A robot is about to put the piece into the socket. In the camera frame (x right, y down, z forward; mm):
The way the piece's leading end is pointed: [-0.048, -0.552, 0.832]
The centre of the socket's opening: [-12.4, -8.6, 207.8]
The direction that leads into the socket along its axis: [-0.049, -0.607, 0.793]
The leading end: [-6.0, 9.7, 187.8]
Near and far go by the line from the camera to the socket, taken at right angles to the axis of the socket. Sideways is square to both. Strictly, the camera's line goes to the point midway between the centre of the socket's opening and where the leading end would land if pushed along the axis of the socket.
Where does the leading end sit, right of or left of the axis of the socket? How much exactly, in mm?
Right, 5.1 mm
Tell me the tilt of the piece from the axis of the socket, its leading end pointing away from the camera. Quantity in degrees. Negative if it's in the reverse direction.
+4
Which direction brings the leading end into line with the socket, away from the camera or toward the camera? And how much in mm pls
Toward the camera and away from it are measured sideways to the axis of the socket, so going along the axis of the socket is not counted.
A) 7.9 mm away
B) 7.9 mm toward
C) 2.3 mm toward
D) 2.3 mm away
C
